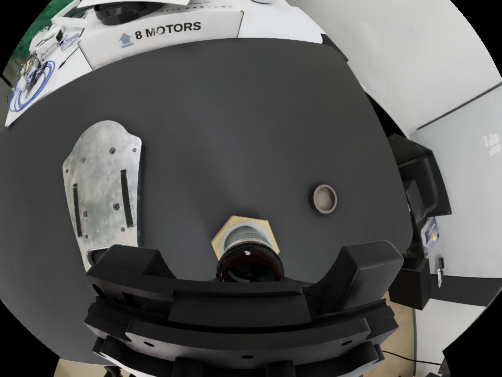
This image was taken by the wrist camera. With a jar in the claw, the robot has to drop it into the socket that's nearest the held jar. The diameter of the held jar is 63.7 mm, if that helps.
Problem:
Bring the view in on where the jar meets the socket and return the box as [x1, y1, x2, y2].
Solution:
[200, 190, 310, 300]
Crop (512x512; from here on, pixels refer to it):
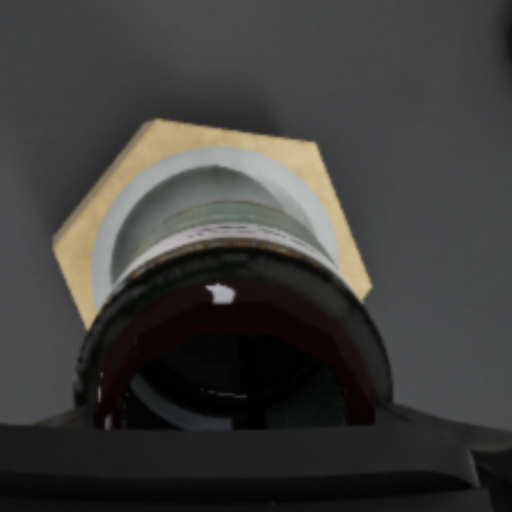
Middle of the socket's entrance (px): (218, 271)
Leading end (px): (230, 304)
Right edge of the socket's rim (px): (321, 268)
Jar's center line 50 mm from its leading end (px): (232, 352)
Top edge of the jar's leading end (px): (230, 204)

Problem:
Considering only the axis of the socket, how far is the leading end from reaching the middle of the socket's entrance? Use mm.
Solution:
Unclear from nearly end-on: about 18 to 48 mm. A side view would help.
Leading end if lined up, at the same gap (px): (233, 282)
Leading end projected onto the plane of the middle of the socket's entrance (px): (215, 292)

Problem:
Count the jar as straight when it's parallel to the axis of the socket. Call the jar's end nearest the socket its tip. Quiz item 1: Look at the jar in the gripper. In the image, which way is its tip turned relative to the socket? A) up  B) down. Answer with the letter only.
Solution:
A

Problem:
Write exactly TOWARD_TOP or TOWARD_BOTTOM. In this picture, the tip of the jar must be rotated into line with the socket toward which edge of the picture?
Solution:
TOWARD_BOTTOM

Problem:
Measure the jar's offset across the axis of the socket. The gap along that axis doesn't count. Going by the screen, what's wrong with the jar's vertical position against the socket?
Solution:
It's low

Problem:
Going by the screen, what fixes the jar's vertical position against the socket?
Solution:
Bring it higher

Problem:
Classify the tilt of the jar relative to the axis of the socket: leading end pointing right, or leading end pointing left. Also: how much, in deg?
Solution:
Right, 11.2 degrees

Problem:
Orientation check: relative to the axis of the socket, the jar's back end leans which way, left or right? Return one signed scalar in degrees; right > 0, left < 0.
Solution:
-11.2

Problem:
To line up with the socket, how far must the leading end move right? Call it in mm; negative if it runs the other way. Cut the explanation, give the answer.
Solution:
0.9
